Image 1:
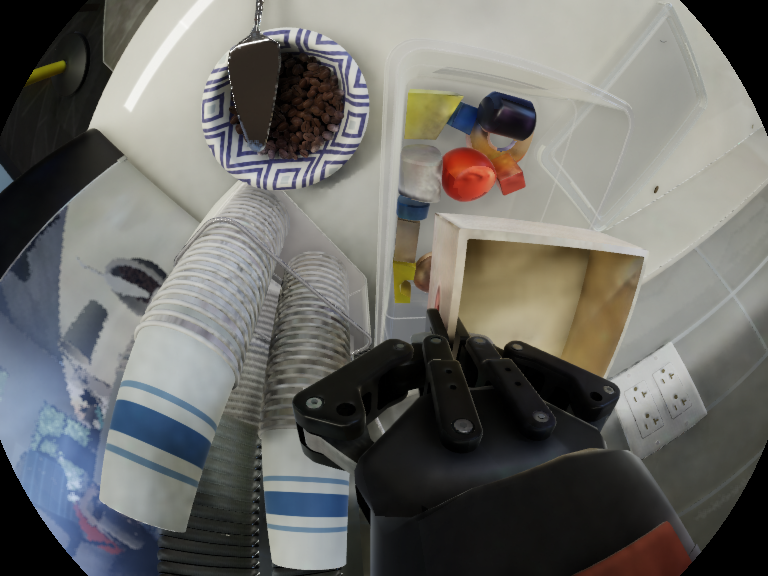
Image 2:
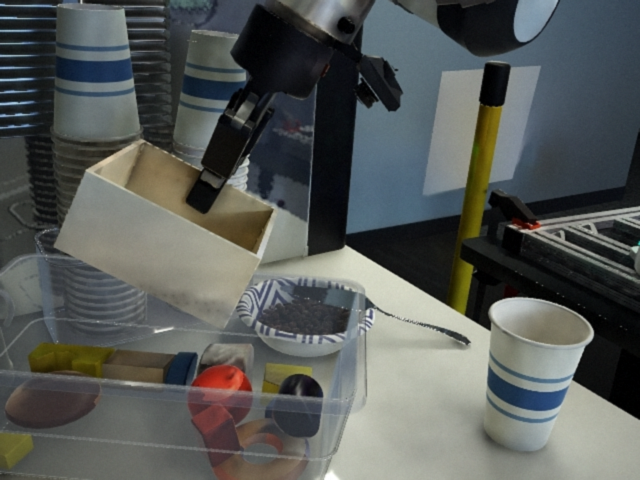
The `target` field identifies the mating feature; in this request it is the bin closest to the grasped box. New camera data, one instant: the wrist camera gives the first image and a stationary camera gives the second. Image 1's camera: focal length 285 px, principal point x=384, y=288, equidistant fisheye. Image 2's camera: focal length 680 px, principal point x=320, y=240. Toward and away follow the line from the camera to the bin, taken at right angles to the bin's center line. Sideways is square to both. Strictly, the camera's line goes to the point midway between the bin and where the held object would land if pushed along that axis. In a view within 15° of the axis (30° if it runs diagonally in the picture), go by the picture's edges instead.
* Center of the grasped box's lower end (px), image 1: x=511, y=306
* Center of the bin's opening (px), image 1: x=493, y=263
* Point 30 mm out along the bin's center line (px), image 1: x=505, y=287
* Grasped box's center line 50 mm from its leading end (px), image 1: x=542, y=341
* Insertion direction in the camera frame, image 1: [-0.08, -0.71, 0.70]
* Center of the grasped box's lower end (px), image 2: x=163, y=258
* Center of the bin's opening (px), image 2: x=163, y=315
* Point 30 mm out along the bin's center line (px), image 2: x=162, y=282
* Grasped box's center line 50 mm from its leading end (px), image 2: x=189, y=204
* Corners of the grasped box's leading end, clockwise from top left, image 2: x=52, y=246, x=114, y=199, x=248, y=267, x=223, y=330
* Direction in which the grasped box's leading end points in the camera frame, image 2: [-0.47, 0.84, 0.28]
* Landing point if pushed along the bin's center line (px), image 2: x=164, y=314
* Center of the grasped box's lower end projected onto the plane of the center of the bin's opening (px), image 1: x=490, y=263

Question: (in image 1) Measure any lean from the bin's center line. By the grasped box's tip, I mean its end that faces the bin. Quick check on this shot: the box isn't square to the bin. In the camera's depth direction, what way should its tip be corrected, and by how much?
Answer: Toward the camera, 22°

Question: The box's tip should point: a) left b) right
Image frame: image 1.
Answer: b

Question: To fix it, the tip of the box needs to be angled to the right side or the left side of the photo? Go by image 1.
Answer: It needs to be angled to the right side.

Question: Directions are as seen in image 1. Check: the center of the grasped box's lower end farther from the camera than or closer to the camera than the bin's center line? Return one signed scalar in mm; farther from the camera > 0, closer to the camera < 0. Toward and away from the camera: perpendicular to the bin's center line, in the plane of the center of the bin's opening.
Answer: -1.7

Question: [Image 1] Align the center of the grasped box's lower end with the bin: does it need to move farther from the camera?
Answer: Yes

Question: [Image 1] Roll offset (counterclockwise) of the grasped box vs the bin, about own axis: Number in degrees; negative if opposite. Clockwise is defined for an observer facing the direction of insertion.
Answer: 0
